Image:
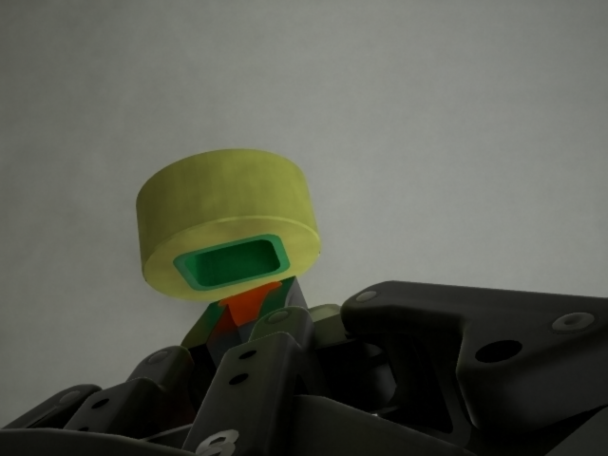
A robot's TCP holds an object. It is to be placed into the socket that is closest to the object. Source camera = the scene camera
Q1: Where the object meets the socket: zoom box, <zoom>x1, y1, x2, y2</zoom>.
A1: <zoom>130, 130, 350, 350</zoom>
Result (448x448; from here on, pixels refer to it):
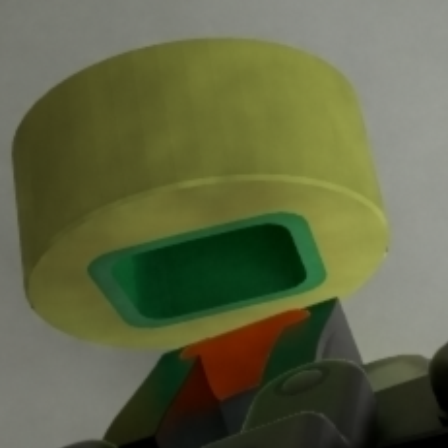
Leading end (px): (252, 330)
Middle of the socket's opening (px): (212, 273)
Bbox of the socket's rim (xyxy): [102, 217, 311, 323]
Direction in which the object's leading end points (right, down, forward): [-0.30, -0.92, 0.23]
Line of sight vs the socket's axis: 64 deg
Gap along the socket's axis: 10 mm
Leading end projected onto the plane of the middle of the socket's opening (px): (240, 261)
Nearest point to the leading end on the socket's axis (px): (223, 341)
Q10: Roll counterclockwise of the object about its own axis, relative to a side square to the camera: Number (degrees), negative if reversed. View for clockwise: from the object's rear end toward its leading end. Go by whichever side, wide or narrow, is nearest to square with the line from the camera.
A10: 14
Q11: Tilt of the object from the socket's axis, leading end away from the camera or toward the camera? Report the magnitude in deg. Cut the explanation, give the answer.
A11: Toward, 14 deg
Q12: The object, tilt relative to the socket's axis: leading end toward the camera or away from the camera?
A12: Toward
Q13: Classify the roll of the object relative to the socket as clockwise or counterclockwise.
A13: Counterclockwise
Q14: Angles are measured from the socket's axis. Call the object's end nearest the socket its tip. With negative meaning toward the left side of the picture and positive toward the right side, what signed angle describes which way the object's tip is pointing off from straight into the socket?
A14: -7°
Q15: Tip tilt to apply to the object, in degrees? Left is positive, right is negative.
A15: -7°
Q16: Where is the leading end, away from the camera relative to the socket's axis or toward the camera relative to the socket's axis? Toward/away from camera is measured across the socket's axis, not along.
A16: Toward
